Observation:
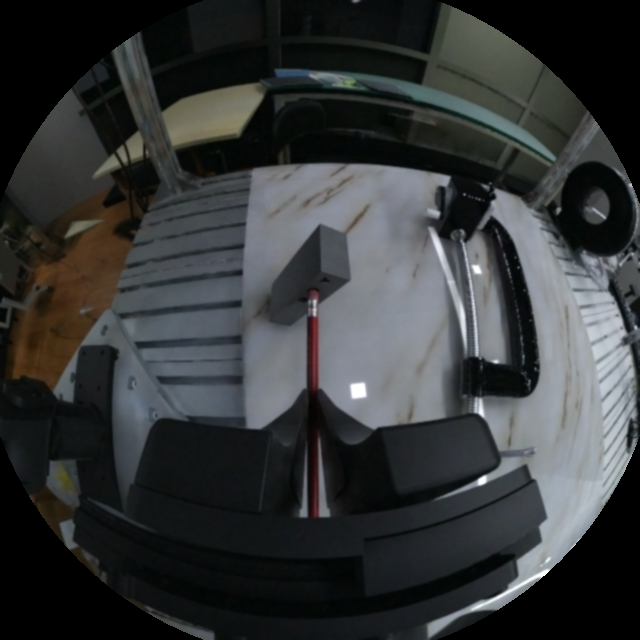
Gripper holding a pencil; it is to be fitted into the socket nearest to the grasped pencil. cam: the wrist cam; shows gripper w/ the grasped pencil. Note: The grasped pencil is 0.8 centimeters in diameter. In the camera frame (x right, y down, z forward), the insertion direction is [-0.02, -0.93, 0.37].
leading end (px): (312, 291)
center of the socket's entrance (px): (313, 290)
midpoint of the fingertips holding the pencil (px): (311, 393)
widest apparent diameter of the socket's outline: 12 px
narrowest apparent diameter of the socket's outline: 6 px
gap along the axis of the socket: 1 mm
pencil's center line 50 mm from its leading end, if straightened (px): (313, 362)
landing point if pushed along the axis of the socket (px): (312, 290)
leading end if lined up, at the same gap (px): (313, 291)
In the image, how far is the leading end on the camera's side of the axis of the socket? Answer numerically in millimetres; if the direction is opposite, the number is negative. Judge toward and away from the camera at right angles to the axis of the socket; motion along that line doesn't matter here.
0
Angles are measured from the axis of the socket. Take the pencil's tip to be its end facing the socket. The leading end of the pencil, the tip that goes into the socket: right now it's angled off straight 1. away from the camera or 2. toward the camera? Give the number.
2
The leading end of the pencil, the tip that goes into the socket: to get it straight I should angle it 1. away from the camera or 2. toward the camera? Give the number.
1
